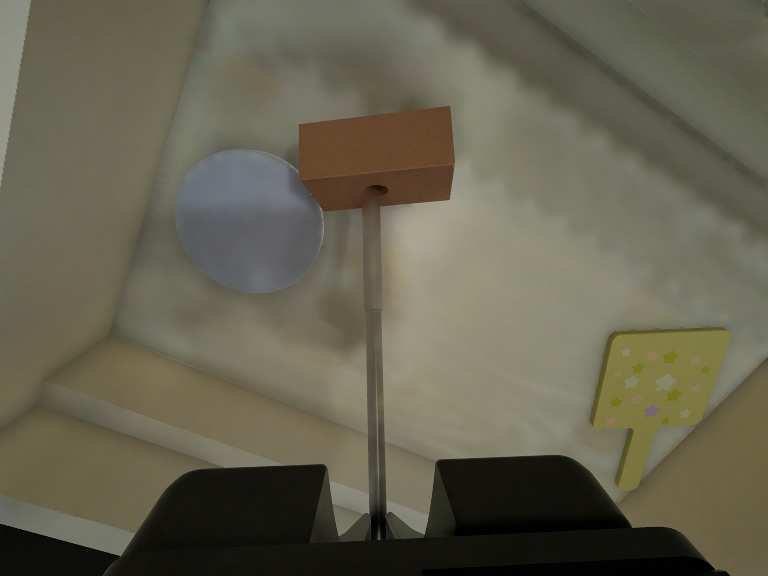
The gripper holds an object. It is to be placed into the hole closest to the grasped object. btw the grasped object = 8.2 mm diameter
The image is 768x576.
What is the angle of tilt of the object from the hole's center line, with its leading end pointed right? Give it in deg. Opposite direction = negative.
1
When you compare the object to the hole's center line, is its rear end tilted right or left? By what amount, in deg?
left, 1 degree
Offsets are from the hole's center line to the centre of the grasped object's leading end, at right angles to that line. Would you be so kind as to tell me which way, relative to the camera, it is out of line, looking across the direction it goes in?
Away from the camera
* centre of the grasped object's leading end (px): [371, 202]
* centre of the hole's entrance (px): [375, 190]
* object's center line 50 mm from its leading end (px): [373, 311]
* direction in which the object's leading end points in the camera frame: [-0.03, -0.98, 0.18]
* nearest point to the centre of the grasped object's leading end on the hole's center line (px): [376, 197]
